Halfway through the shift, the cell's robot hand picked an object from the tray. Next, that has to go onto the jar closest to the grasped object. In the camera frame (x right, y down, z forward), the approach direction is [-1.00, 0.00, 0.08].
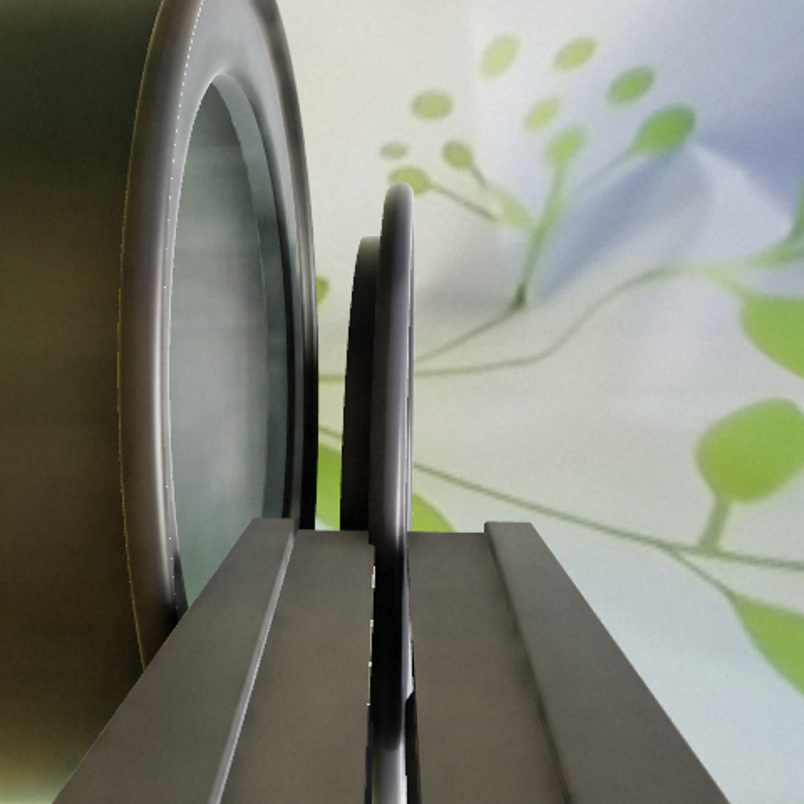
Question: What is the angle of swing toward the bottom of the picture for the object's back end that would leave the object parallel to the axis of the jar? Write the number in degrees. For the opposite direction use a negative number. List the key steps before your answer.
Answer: Leading end at (362, 504)
10 mm back along its center line: (435, 505)
If it were straight, that would be at (435, 504)
The difference has a component of 1.2 px toward the bottom of the picture
At about 7.28 px/mm, that's 1.2 / 7.28 = 0.2 mm
Its back end leans asin(0.2 / 10) = 1° that way, so its leading end points toward the top of the picture
Answer: -1

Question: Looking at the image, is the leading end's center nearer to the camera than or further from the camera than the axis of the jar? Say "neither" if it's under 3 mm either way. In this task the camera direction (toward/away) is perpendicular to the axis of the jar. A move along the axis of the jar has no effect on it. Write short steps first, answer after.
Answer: Leading end at (362, 504), jar at (273, 384)
Gap along the axis ≈ 10.7 mm
Pushed straight on, it lands at (286, 503)
Its miss has a component of 13.7 px further from the camera
Scale that way ≈ 1.16 px/mm
Offset = 13.7 / 1.16 = 11.8 mm
Answer: Further

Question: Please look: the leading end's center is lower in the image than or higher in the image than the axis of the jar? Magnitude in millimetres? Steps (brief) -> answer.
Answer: Leading end at (362, 504), jar at (273, 384)
Gap along the axis ≈ 10.7 mm
Pushed straight on, it lands at (286, 503)
Its miss has a component of 119.2 px toward the bottom of the picture
Scale that way ≈ 7.49 px/mm
Offset = 119.2 / 7.49 = 15.9 mm
Answer: Lower, 15.9 mm

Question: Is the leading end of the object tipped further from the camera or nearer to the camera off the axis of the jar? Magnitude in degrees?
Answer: 0 degrees

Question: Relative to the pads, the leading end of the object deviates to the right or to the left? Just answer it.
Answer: Left

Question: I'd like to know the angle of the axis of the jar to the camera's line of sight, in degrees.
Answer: 81 degrees

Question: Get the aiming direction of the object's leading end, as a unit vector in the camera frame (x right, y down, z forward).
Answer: [-1.00, -0.02, 0.07]

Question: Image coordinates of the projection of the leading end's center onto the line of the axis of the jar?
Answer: (356, 383)
